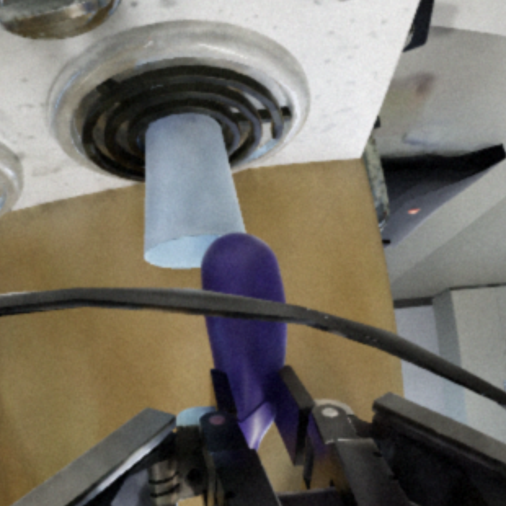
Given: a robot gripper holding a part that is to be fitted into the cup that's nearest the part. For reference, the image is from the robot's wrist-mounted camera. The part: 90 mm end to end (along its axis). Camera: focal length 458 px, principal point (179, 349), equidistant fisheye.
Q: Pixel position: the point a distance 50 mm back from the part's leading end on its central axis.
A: (249, 362)
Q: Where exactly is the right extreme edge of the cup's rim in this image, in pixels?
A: (247, 247)
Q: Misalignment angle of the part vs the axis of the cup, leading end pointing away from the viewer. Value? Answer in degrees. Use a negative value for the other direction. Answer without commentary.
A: -5
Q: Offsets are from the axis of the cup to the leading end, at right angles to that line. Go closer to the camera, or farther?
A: Farther.
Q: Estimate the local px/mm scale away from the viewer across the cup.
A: 0.7
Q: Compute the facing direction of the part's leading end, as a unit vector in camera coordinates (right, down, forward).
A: [-0.10, -0.99, 0.02]
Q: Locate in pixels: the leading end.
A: (234, 233)
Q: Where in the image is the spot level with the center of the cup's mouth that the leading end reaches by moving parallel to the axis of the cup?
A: (233, 222)
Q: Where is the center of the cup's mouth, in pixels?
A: (196, 253)
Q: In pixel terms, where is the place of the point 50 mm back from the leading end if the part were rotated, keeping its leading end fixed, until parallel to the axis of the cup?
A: (249, 362)
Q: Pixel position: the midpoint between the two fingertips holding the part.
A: (249, 386)
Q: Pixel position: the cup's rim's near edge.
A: (192, 236)
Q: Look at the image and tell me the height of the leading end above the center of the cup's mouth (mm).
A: 4 mm
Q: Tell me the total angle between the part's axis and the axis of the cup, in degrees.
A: 5°
